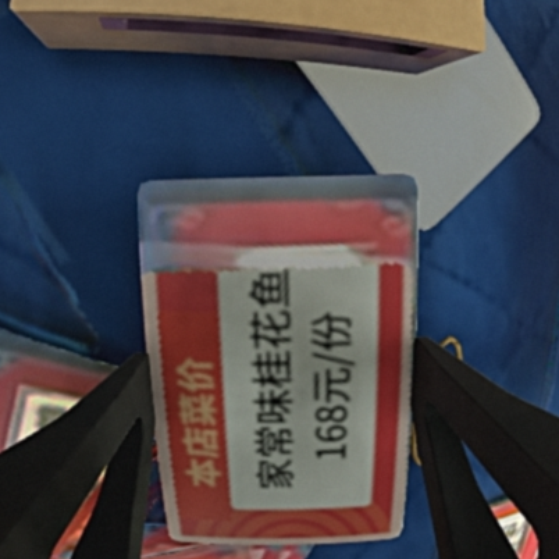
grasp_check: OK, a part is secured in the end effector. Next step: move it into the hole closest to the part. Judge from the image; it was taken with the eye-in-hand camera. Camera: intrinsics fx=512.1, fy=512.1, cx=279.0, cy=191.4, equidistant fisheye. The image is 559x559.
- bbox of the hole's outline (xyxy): [122, 18, 429, 55]
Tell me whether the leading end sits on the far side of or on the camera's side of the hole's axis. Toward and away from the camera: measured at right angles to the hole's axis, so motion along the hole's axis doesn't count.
far side
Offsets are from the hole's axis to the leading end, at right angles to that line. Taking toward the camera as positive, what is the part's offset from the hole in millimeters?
-3.2 mm
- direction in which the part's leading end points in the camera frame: [-0.02, -1.00, -0.03]
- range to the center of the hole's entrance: 10.9 cm
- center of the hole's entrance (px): (281, 34)
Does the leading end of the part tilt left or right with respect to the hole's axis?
left
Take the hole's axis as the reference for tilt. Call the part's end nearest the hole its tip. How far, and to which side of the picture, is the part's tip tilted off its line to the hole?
4° to the left
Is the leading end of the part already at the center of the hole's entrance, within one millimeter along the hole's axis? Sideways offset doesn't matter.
no
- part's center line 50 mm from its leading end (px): (281, 398)
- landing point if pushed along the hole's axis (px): (282, 38)
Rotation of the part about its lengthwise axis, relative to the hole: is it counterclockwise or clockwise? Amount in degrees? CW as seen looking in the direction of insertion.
counterclockwise, 13 degrees
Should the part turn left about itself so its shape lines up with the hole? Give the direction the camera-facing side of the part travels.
no
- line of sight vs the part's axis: 90 degrees
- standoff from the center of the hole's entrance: 29.8 mm
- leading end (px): (276, 176)
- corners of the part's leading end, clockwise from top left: (140, 180), (414, 173), (410, 173), (143, 179)
